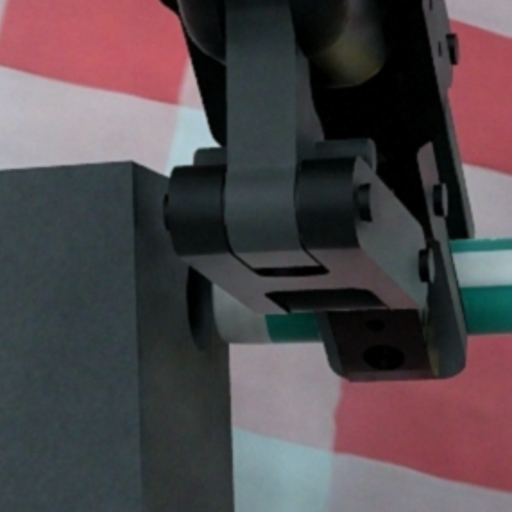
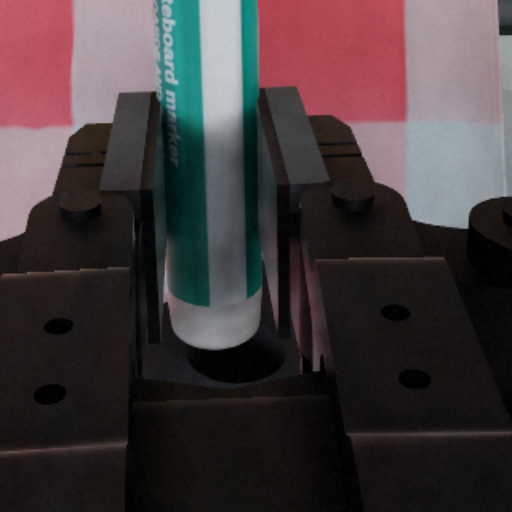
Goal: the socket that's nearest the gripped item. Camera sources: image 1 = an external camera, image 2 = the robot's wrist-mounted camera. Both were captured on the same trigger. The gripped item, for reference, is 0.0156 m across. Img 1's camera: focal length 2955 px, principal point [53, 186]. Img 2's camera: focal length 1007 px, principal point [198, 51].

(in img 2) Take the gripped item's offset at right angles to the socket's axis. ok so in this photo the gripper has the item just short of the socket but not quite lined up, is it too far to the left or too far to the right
too far to the left
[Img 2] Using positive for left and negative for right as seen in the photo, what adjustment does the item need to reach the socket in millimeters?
-3 mm
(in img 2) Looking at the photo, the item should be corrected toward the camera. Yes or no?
Yes
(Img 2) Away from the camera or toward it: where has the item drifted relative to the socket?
Away from it
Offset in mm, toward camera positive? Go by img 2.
-3 mm
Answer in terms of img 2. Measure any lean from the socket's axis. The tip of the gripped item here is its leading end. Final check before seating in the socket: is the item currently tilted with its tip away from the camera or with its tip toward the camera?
It is tilted with its tip 1.5° toward the camera.
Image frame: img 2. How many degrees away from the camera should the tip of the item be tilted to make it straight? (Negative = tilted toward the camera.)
1.5°
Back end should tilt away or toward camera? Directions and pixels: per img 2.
toward
